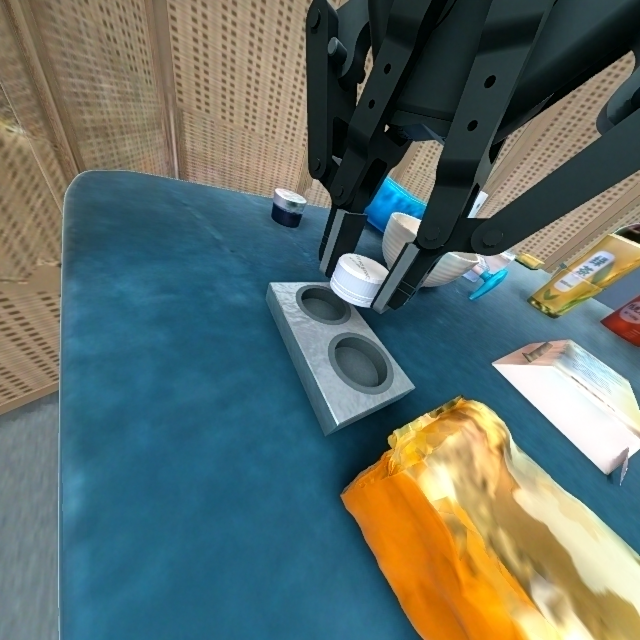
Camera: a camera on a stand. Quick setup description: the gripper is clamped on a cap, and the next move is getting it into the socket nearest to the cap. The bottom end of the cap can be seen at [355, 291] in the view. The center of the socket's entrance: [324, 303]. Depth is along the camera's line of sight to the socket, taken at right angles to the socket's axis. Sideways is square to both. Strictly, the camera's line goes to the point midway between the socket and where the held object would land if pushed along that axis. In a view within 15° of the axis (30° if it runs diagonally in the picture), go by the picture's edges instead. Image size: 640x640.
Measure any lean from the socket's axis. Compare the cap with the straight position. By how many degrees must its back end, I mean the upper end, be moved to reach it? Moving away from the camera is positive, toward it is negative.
-3.0°
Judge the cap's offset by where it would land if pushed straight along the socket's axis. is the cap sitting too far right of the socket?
yes
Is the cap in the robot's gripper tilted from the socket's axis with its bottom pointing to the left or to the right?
right
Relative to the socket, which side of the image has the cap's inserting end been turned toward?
Right
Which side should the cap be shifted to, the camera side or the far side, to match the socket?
The far side, 4.6 mm.
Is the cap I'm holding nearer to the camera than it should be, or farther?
It's nearer than it should be.
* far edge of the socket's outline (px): [330, 292]
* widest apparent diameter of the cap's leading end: 53 px
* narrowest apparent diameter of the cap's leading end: 24 px
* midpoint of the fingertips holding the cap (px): [359, 280]
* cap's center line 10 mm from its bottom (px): [361, 276]
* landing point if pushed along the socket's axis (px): [340, 316]
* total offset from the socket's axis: 15.0 mm
